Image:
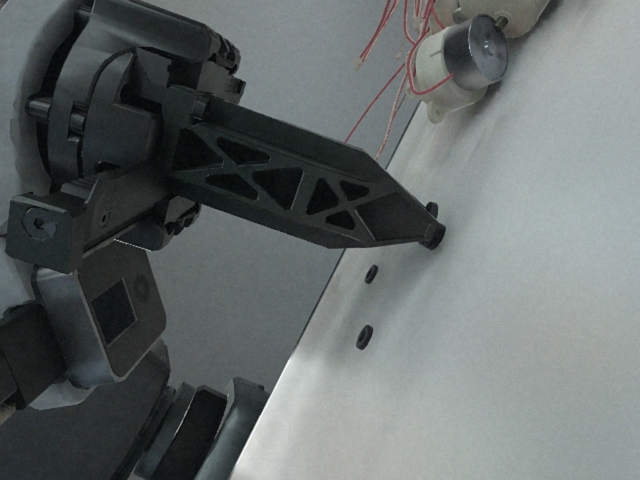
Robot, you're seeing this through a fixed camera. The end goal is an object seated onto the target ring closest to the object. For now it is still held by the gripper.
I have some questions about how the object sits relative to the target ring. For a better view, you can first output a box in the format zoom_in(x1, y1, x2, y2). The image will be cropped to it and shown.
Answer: zoom_in(390, 180, 490, 280)
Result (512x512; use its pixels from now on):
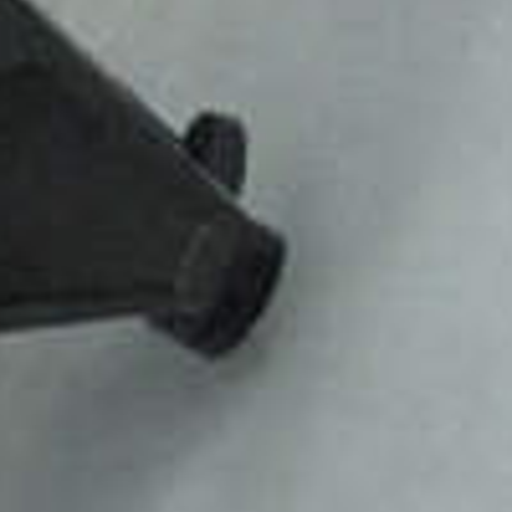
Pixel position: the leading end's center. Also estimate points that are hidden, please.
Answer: [217, 194]
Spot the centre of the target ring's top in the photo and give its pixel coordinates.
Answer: [182, 263]
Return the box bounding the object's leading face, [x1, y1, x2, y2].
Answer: [187, 118, 249, 269]
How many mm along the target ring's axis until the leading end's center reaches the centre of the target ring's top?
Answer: 2 mm
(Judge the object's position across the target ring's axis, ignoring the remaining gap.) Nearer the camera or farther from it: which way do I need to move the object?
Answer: Farther from it.
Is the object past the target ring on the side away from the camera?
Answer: No
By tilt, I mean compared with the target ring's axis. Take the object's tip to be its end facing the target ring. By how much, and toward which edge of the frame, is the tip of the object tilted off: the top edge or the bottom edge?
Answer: 14° toward the top edge
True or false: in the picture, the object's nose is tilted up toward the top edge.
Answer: True
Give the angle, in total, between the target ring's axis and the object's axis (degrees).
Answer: 14
